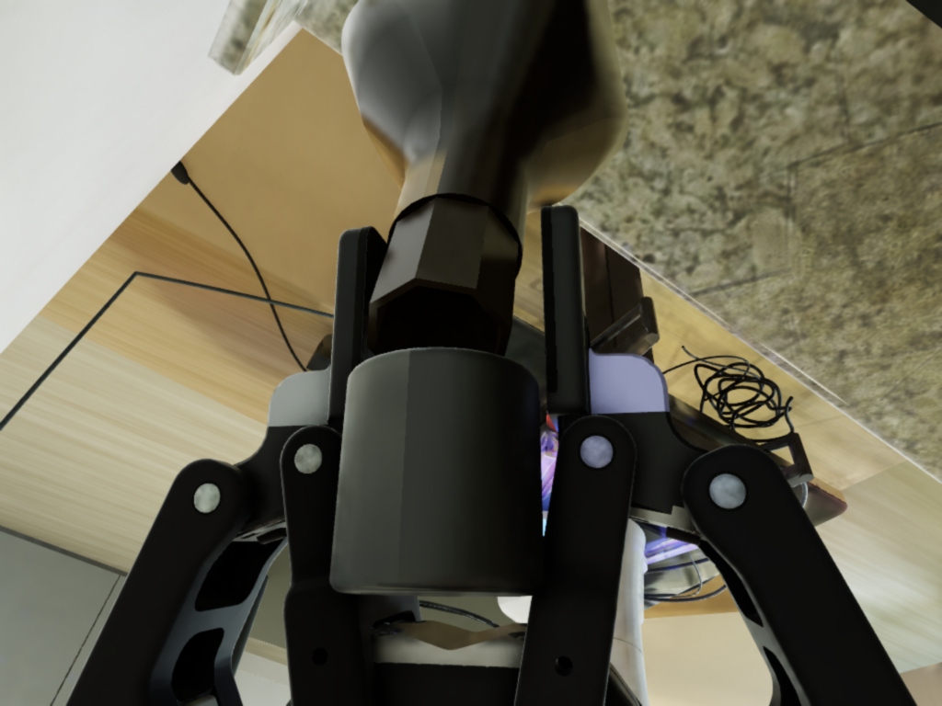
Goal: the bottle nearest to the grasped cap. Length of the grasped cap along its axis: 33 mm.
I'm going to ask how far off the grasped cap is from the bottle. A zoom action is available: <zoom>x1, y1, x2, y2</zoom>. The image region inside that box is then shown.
<zoom>160, 70, 700, 610</zoom>
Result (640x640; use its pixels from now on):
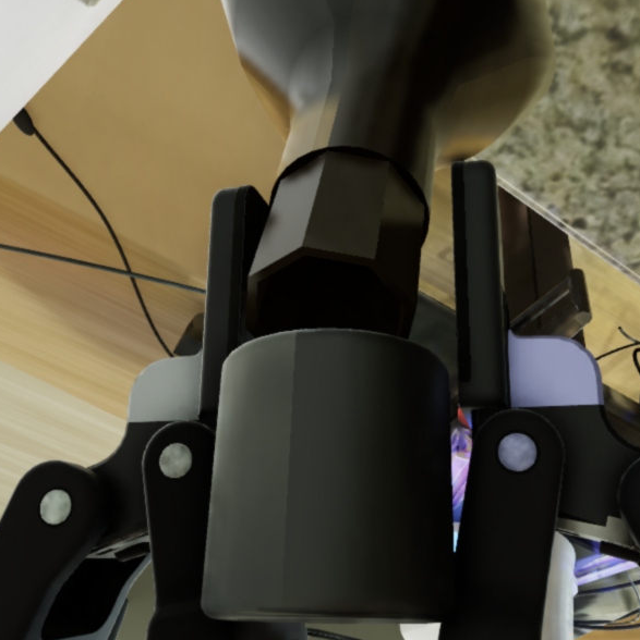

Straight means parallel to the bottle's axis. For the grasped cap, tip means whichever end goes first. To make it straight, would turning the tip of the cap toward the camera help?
No

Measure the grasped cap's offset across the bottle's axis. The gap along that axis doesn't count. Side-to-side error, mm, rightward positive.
2.5 mm

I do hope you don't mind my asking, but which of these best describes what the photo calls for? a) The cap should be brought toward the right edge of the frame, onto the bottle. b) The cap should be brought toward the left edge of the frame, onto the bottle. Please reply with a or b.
b

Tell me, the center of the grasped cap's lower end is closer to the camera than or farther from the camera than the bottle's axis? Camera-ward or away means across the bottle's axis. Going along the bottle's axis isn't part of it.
Farther

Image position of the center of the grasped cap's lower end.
(336, 366)

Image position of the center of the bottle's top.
(328, 317)

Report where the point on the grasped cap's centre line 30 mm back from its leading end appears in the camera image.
(329, 595)

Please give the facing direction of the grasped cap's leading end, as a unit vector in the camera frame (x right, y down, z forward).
[0.01, -0.93, 0.37]

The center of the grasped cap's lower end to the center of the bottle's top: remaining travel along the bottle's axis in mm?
7.6 mm

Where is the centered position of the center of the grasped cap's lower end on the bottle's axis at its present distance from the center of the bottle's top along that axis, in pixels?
(320, 353)

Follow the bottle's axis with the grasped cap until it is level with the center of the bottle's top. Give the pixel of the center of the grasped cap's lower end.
(343, 329)

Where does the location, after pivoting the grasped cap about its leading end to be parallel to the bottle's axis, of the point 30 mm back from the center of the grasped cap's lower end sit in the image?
(301, 560)
